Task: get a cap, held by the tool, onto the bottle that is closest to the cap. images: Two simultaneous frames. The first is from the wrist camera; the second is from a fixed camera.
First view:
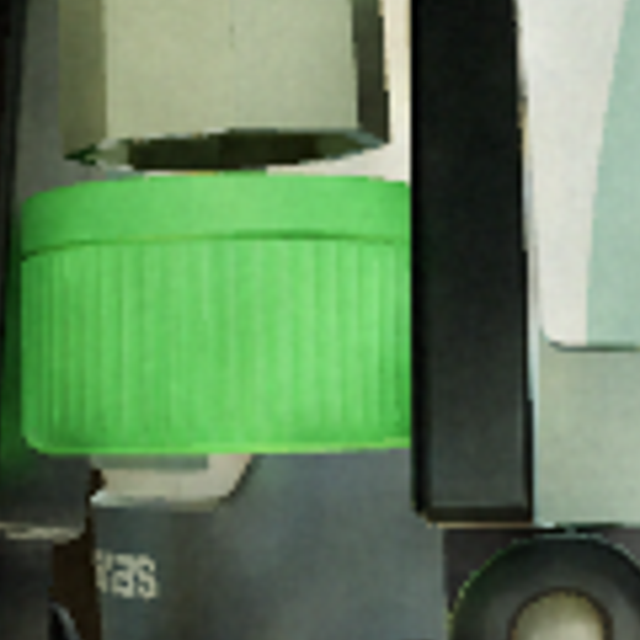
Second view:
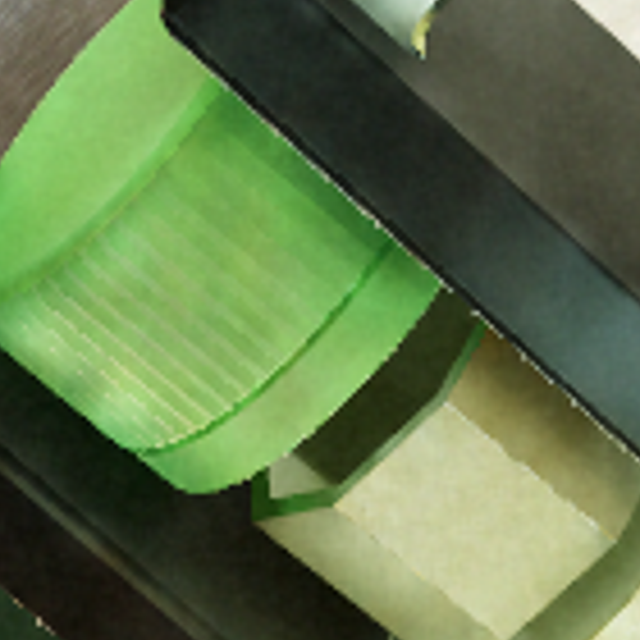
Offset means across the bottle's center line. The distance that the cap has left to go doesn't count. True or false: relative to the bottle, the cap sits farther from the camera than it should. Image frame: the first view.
False
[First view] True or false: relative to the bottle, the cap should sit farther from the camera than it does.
True
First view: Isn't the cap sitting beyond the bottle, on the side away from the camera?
No
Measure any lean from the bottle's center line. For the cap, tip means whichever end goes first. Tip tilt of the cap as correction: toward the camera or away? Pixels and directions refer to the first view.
As correction, the tip should be tilted 2° toward the camera.
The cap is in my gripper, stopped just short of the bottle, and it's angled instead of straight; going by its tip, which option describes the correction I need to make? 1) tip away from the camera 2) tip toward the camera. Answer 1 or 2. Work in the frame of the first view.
2
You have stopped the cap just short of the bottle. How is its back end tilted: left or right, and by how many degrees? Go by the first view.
Left, 2°
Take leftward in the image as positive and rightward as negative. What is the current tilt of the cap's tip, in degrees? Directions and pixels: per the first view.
-2°
